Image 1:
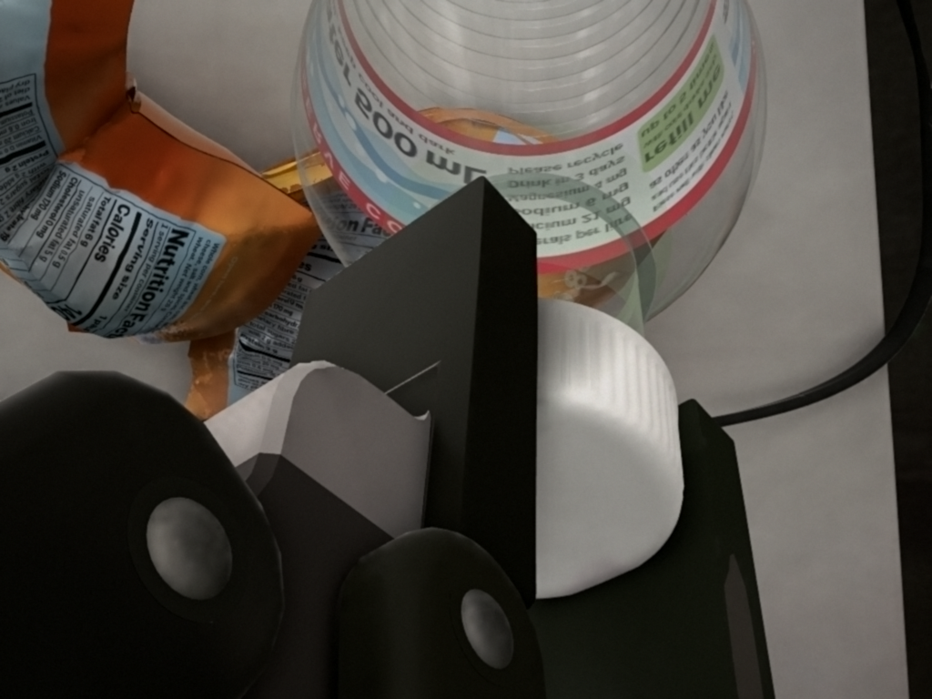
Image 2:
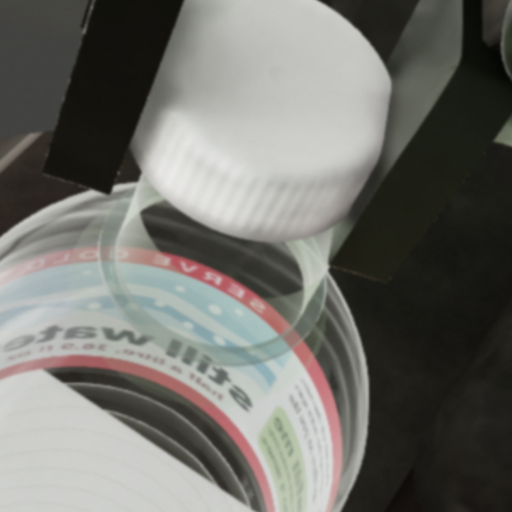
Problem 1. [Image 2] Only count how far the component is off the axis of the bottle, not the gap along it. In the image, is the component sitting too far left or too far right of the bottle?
Left

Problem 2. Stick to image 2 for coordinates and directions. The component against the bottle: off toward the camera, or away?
away

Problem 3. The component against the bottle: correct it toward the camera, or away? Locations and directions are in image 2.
toward the camera

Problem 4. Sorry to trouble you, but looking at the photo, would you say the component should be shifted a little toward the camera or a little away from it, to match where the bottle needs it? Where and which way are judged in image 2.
toward

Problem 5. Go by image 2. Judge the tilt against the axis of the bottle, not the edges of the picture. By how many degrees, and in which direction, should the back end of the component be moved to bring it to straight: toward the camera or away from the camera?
2°, away from the camera
